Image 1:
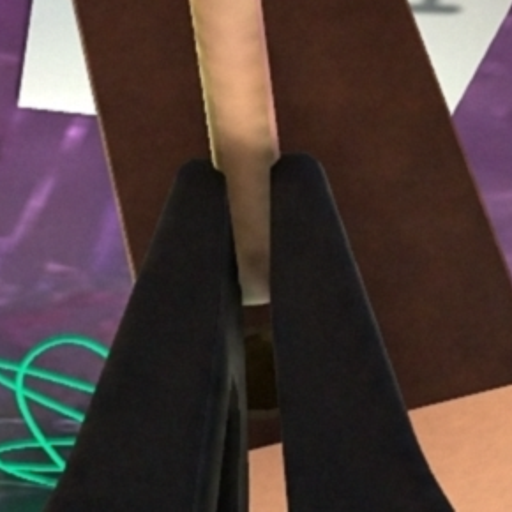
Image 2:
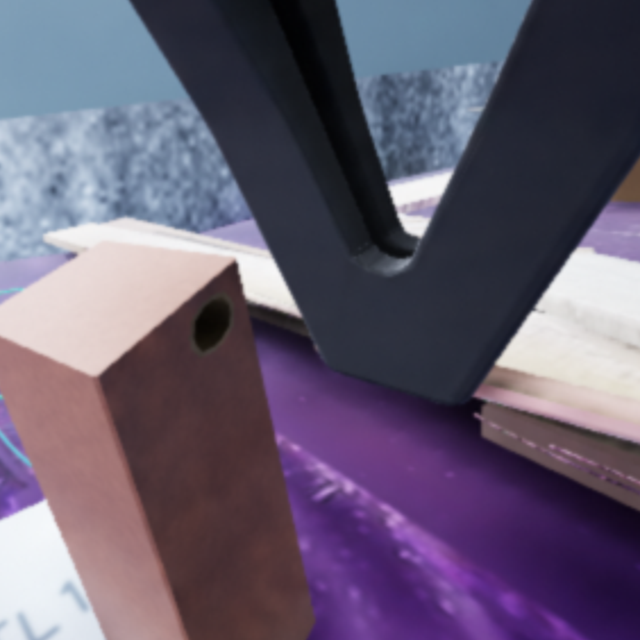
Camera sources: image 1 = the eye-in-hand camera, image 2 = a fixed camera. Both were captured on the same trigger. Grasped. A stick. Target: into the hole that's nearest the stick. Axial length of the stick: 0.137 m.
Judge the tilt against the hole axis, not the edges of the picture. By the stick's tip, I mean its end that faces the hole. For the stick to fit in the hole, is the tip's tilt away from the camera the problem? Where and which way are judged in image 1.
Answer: No
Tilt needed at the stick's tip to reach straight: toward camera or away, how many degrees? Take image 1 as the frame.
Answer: Away, 3°
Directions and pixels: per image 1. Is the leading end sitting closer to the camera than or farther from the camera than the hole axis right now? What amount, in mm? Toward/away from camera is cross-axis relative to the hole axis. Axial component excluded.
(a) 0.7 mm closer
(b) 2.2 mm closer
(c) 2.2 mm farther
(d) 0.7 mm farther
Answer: b
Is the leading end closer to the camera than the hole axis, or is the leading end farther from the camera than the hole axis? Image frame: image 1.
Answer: Closer
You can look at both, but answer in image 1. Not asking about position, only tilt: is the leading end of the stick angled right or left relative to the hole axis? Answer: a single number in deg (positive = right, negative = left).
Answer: 1
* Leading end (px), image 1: (264, 288)
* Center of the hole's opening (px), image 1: (268, 370)
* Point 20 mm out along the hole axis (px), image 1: (257, 251)
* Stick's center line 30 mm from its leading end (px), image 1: (231, 43)
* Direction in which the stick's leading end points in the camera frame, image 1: [0.06, 0.68, 0.73]
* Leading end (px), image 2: (323, 337)
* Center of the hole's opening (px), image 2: (212, 323)
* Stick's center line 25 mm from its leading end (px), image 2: (586, 406)
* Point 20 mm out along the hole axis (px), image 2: (341, 355)
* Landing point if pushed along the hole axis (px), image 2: (210, 311)
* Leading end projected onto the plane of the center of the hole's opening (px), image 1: (273, 392)
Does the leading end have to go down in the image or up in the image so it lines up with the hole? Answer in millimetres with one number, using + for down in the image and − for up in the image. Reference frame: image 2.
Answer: 1.7
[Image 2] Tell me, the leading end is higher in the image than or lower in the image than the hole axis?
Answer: Higher
